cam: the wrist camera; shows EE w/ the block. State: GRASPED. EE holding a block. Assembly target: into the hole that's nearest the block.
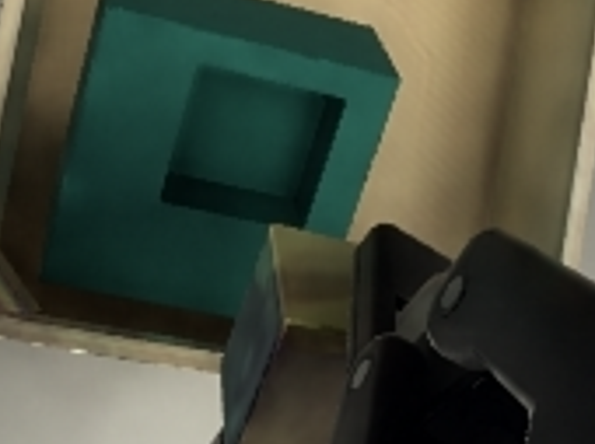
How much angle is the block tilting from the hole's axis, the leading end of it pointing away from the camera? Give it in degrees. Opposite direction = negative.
-2
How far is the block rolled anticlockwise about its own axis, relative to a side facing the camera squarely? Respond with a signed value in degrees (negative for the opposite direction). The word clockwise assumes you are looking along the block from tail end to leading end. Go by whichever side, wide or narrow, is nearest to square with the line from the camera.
-29
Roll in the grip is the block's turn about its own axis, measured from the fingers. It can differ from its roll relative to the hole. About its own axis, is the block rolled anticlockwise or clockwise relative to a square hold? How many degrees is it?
anticlockwise, 13 degrees
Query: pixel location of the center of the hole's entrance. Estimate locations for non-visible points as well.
(252, 150)
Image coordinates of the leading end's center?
(328, 315)
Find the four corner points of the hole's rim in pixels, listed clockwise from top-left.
(197, 62), (347, 99), (303, 232), (158, 201)
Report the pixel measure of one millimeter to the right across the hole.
4.8
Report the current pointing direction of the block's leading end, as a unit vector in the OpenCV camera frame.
[-0.13, -0.48, 0.87]
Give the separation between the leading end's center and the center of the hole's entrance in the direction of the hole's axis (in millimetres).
67 mm
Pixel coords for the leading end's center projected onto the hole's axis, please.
(288, 315)
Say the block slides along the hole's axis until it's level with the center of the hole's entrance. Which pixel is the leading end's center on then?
(283, 151)
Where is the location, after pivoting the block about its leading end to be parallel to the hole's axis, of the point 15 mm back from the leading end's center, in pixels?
(342, 366)
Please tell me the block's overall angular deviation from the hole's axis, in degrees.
3 degrees
